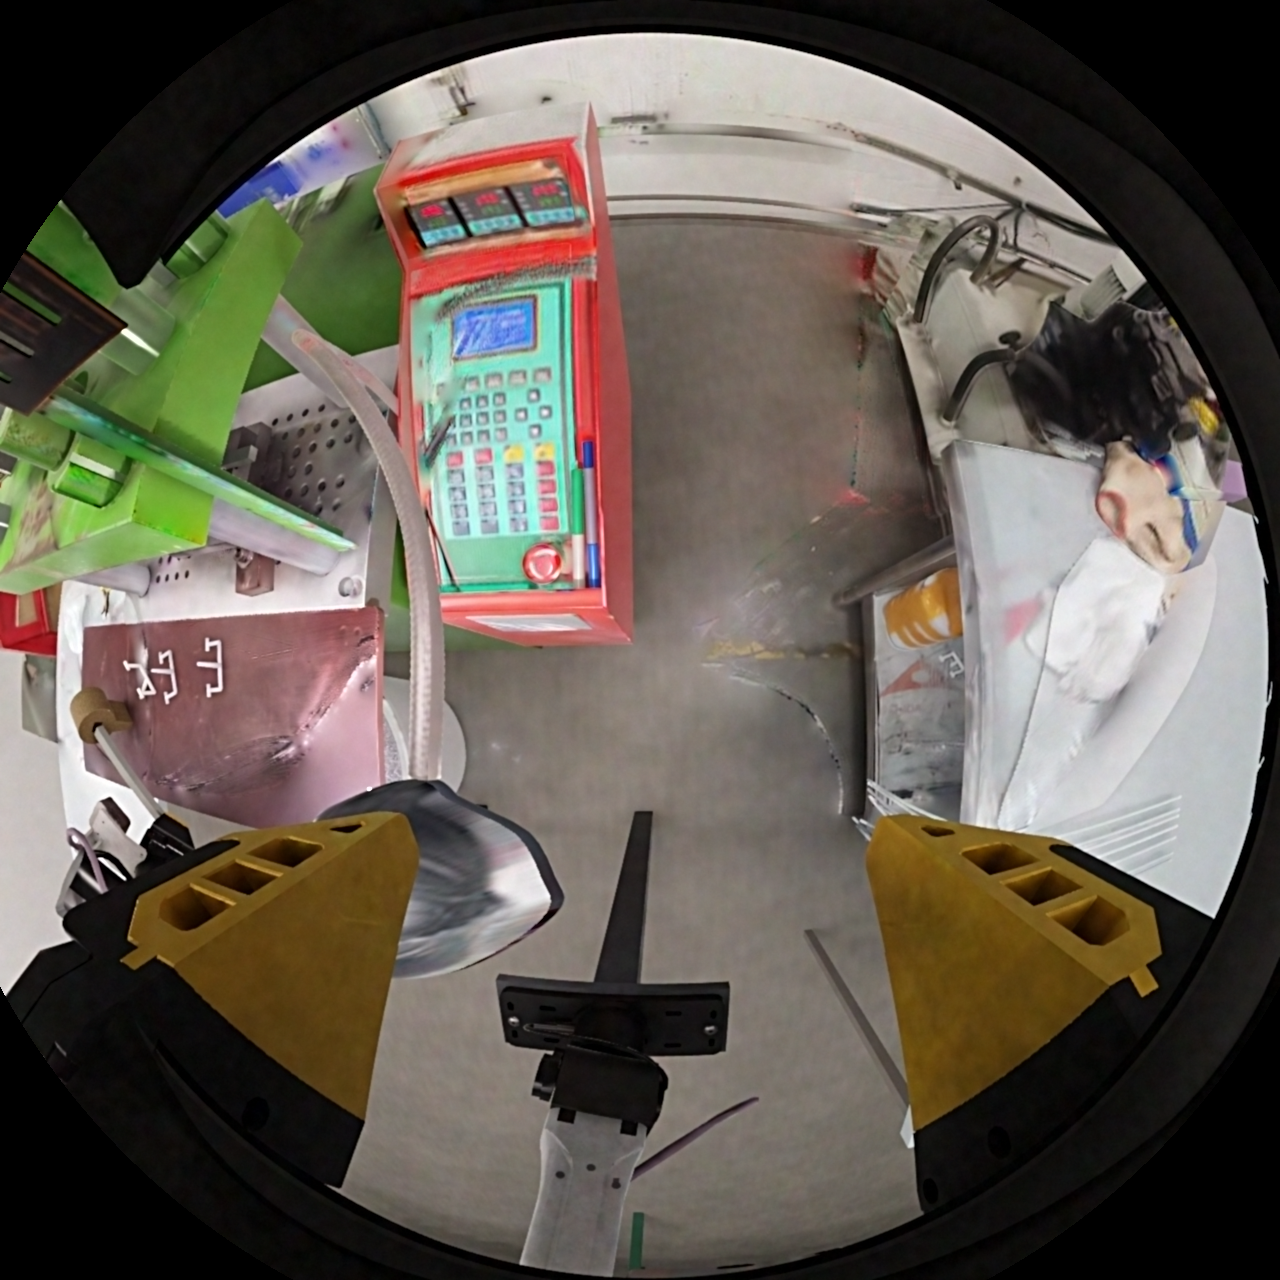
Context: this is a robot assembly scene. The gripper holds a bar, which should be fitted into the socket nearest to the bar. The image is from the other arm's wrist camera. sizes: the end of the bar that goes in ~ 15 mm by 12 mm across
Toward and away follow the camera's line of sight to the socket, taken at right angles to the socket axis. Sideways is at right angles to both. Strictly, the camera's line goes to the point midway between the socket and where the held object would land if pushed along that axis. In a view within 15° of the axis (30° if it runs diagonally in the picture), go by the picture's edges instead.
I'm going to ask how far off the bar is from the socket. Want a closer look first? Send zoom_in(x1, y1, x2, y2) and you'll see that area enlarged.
zoom_in(60, 680, 160, 780)
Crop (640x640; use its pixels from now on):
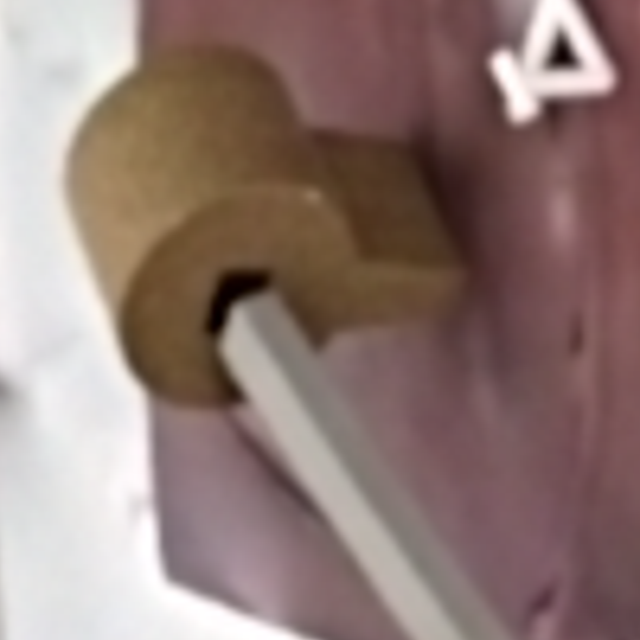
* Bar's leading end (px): (246, 319)
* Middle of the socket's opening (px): (238, 301)
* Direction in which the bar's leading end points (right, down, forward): [-0.72, -0.68, -0.15]
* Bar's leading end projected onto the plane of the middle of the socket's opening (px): (238, 300)
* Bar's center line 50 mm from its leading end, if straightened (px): (328, 502)
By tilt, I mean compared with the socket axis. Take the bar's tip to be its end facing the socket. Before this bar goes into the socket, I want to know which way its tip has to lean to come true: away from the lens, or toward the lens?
Away from the lens
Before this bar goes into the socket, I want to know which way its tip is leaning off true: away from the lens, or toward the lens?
Toward the lens
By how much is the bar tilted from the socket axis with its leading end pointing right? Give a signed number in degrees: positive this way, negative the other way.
-9
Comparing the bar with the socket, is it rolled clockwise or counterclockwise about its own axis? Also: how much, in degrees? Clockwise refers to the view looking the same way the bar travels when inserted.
Unclear from this view: probably between 12 deg clockwise and 20 deg counterclockwise. I'd look again from closer, or from another side.
